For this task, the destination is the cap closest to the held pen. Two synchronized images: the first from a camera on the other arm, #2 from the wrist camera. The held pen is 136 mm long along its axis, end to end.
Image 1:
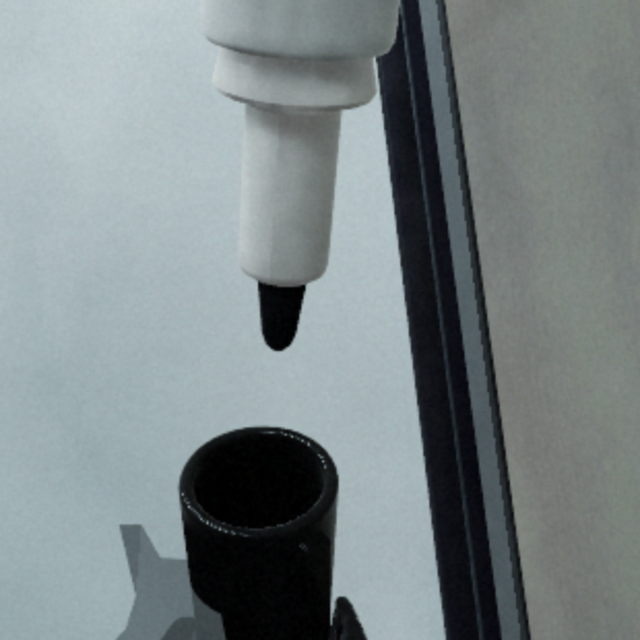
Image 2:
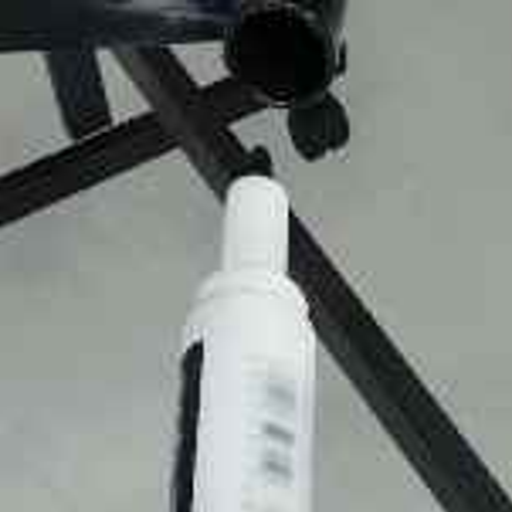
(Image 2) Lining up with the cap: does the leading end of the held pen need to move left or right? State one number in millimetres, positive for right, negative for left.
-1

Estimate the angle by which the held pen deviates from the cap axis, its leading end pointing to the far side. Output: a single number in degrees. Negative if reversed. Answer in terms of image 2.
-3

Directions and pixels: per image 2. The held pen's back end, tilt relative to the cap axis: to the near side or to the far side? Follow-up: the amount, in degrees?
3° to the far side

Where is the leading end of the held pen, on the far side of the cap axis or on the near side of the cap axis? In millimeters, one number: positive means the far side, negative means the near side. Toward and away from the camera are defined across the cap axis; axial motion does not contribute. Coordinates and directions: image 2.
2

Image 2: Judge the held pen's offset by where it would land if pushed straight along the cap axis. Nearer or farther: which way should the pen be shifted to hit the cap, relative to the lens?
Nearer

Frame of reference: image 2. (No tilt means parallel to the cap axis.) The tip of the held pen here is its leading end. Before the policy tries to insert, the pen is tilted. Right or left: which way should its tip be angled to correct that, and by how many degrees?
Right, 9 degrees

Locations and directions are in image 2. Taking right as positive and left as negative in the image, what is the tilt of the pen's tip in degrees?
-9°
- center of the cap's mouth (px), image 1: [258, 477]
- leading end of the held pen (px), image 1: [277, 349]
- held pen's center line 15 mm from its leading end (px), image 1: [288, 181]
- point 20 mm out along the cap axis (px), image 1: [254, 289]
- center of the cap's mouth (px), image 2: [278, 58]
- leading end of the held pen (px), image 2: [260, 148]
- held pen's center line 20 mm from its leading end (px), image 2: [252, 285]
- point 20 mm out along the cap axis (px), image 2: [248, 171]
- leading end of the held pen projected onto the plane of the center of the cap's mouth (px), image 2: [280, 72]
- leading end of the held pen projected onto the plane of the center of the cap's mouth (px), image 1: [278, 472]

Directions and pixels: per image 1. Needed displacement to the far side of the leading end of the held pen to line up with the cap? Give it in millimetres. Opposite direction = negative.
0

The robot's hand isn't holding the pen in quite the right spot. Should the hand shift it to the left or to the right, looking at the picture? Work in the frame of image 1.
It should shift it to the left.
